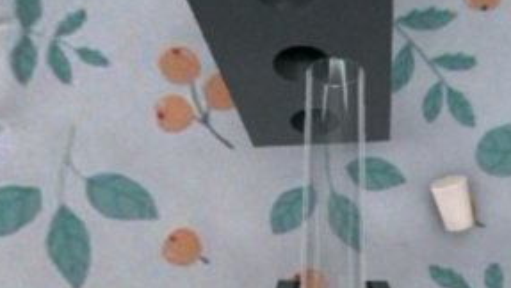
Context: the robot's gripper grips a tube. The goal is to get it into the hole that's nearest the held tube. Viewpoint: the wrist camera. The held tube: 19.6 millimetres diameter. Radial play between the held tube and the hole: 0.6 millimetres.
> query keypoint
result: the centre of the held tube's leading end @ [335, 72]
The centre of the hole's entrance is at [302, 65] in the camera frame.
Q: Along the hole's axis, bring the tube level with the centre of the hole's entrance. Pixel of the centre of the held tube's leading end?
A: [335, 62]
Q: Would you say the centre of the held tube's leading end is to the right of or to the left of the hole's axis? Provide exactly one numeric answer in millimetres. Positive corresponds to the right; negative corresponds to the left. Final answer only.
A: 11.5
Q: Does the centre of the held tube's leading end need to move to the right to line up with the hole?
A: no
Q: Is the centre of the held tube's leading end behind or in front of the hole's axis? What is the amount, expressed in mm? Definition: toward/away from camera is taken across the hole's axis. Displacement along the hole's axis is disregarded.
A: in front, 2.1 mm
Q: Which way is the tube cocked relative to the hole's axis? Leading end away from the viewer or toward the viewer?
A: toward
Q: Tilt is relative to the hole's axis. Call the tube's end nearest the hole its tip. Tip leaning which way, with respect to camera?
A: Toward the camera.
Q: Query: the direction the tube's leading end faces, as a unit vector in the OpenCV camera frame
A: [0.01, -0.95, 0.31]
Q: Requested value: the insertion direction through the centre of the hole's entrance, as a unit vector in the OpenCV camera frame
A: [0.00, -0.89, 0.46]
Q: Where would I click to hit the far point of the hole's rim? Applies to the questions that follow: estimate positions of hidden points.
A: [303, 83]
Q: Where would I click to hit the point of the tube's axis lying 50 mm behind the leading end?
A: [333, 213]
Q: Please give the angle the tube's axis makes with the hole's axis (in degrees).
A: 9 degrees
